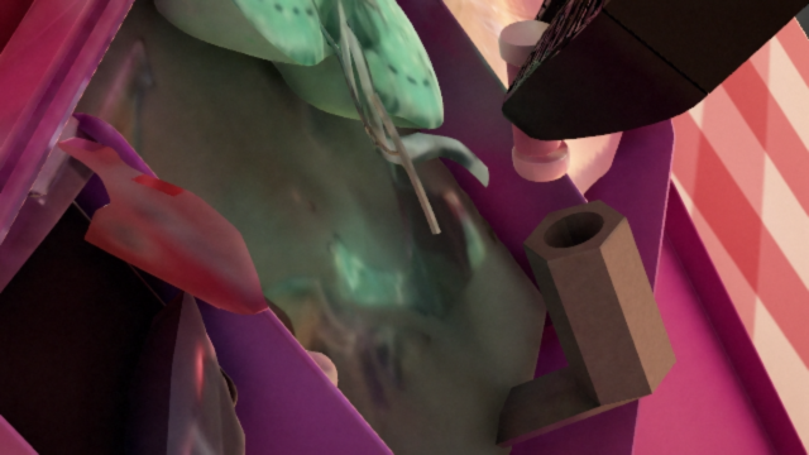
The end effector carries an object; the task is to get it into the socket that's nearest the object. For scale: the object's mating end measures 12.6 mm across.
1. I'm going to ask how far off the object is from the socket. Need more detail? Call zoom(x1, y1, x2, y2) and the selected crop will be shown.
zoom(310, 0, 660, 350)
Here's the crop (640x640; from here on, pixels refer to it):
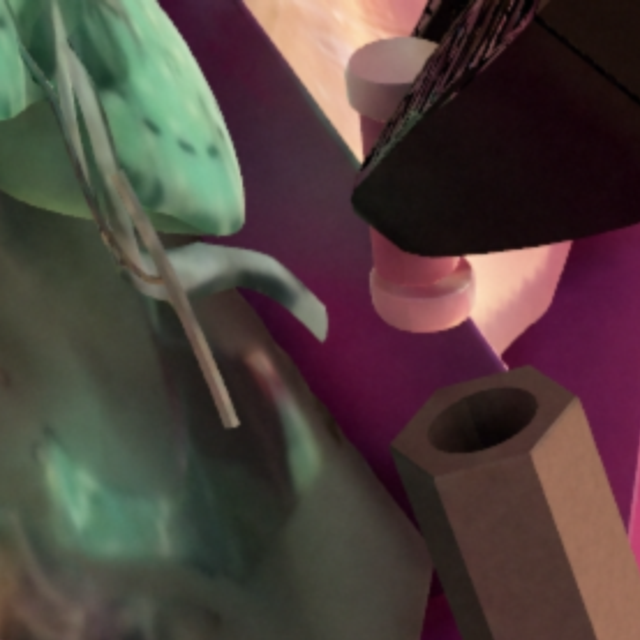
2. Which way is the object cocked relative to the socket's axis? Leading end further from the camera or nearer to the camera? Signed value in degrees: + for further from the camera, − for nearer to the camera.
6
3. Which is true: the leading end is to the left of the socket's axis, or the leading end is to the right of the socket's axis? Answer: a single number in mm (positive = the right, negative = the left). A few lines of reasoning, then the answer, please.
Leading end at (425, 307), socket at (482, 420)
Gap along the axis ≈ 17.1 mm
Pushed straight in, it lands at (468, 423)
Its miss has a component of 14.6 px to the left
Scale that way ≈ 8.22 px/mm
Offset = 14.6 / 8.22 = 1.8 mm
Final answer: -1.8
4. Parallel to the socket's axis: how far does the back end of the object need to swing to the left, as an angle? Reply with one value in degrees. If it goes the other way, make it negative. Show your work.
Leading end at (425, 307)
30 mm back along its center line: (414, 86)
If it were straight, that would be at (346, 92)
The difference has a component of 65.7 px to the right
At about 8.68 px/mm, that's 65.7 / 8.68 = 7.6 mm
Its back end leans asin(7.6 / 30) = 15° that way, so its leading end points to the left
Final answer: 15
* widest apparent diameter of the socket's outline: 115 px
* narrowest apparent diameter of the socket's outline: 56 px
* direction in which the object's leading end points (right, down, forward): [0.08, 0.83, 0.55]
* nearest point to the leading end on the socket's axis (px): (439, 303)
